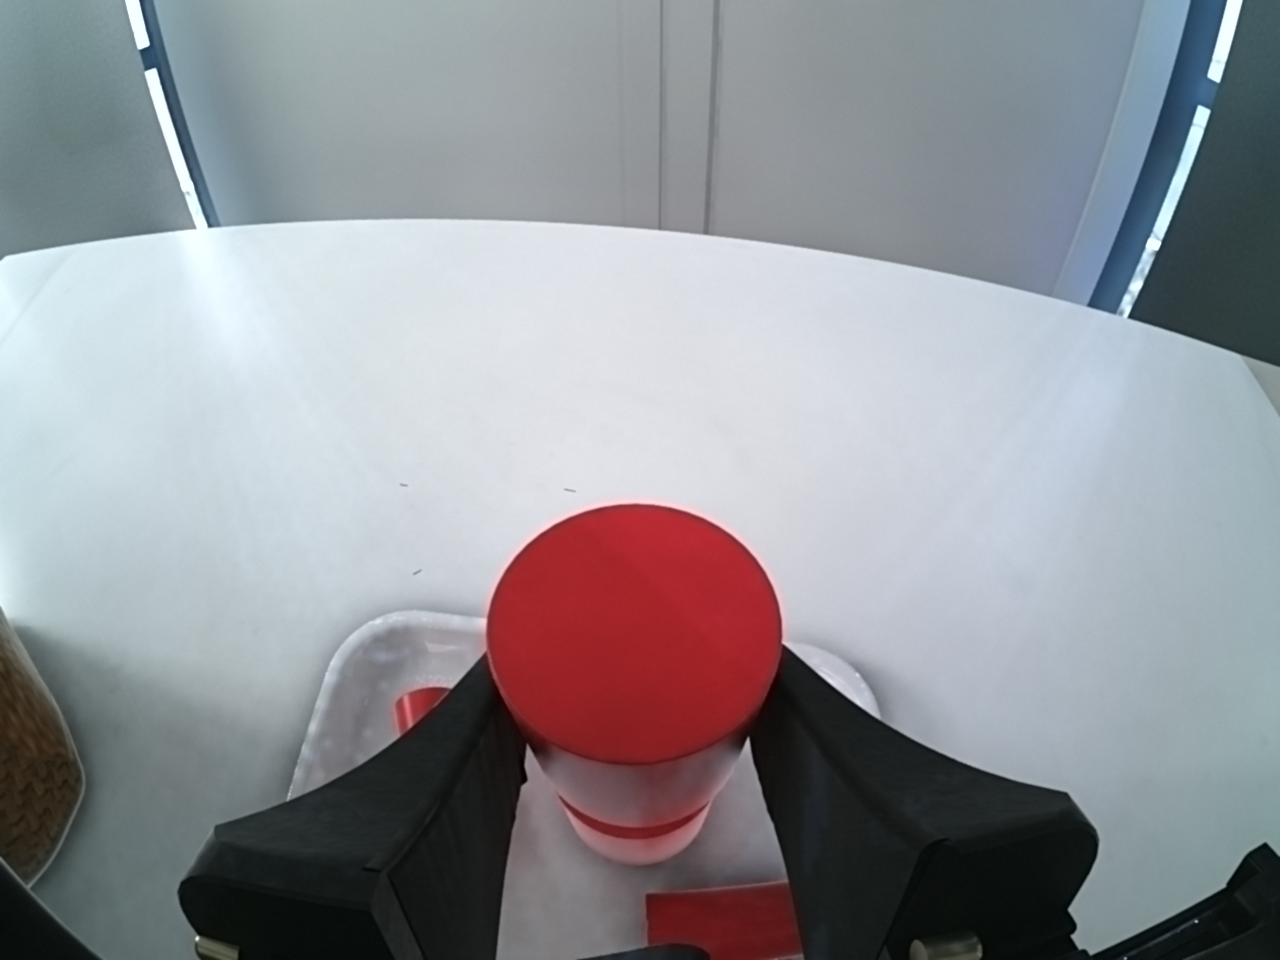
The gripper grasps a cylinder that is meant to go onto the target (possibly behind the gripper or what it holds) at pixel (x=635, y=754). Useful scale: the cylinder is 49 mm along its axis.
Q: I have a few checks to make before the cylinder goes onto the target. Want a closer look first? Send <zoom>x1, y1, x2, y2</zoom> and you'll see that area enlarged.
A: <zoom>460, 500, 850, 890</zoom>
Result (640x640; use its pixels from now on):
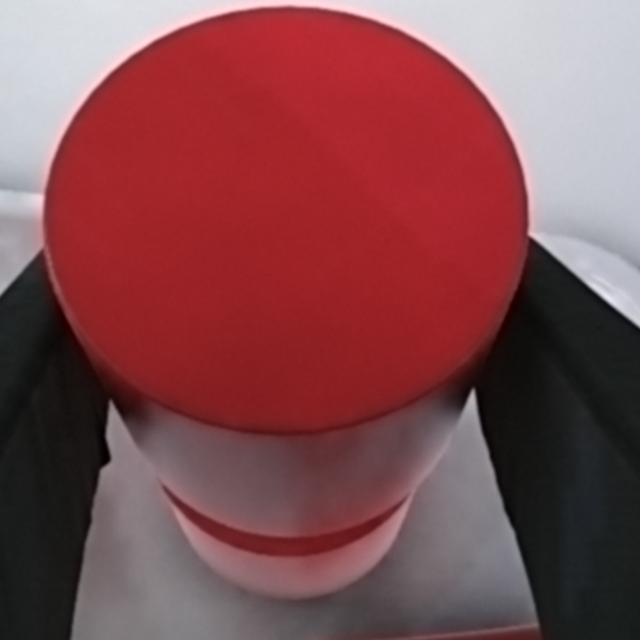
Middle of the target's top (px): (288, 416)
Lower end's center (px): (291, 371)
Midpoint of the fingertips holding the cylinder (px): (288, 313)
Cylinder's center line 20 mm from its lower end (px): (289, 315)
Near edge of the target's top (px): (293, 557)
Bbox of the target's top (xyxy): [145, 287, 432, 554]
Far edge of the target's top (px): (283, 286)
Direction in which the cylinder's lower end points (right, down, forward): [0.01, 0.65, 0.76]
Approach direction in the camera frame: [0.01, 0.66, 0.75]
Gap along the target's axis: 28.3 mm
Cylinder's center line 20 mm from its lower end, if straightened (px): (290, 312)
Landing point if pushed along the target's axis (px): (293, 432)
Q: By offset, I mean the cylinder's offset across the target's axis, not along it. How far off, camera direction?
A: 2.6 mm too close to the camera.
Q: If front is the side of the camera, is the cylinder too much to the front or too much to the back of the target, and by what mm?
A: Too much to the front, 2.6 mm.
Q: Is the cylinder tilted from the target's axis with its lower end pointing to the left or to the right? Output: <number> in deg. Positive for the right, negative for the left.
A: 0
